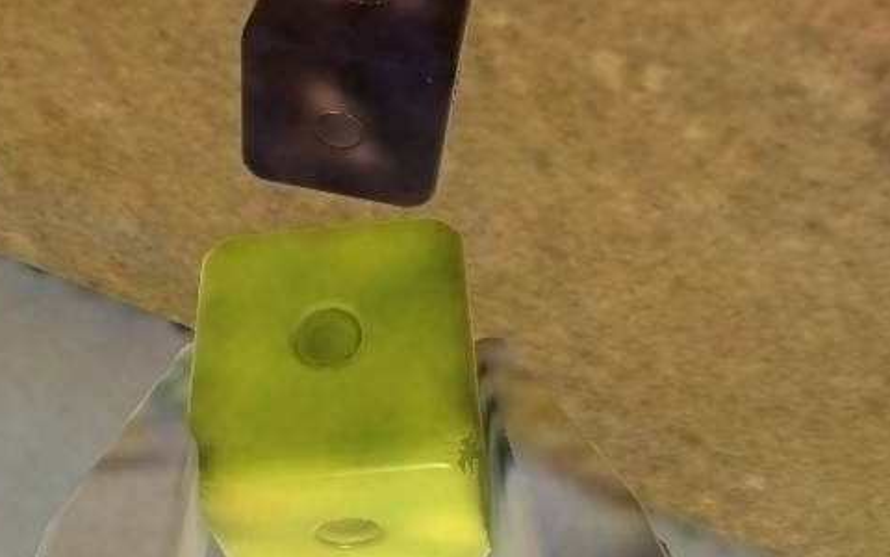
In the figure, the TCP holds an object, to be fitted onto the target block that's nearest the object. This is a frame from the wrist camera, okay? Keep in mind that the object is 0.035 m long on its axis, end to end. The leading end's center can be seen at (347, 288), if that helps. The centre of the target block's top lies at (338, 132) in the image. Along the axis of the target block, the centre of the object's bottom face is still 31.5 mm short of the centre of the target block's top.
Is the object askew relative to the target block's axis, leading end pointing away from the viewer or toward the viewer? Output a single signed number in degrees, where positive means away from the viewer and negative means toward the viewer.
-2

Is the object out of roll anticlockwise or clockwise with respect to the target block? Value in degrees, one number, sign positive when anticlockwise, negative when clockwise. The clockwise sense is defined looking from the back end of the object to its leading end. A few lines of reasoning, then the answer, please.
Across its leading end, its midline runs from (230, 299) to (464, 277)
Matched to the target block, that would run from (227, 287) to (463, 289)
So it's rolled about 11° anticlockwise
So: 11

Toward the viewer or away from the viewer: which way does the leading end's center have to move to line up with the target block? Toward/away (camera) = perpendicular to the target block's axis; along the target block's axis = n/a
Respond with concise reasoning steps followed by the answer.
Leading end at (347, 288), target block at (338, 132)
Gap along the axis ≈ 31.5 mm
Pushed straight on, it lands at (387, 138)
Its miss has a component of 8.0 px toward the viewer
Scale that way ≈ 4.12 px/mm
Offset = 8.0 / 4.12 = 1.9 mm
So: away

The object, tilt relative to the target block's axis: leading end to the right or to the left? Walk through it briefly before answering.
Leading end at (347, 288)
30 mm back along its center line: (348, 491)
If it were straight, that would be at (296, 478)
The difference has a component of 54.2 px to the right
At about 7.86 px/mm, that's 54.2 / 7.86 = 6.9 mm
Its back end leans asin(6.9 / 30) = 13° that way, so its leading end points to the left
So: left

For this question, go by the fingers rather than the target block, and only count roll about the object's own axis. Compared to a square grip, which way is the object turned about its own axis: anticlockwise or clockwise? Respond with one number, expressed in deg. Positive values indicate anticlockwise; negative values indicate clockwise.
9

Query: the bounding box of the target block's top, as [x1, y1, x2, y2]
[239, 37, 449, 217]

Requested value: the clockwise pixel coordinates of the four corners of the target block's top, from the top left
(239, 37), (449, 77), (427, 217), (240, 180)

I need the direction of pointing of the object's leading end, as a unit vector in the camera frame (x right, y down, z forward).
[-0.05, -0.72, 0.70]

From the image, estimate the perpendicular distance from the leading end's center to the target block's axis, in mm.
8.3 mm
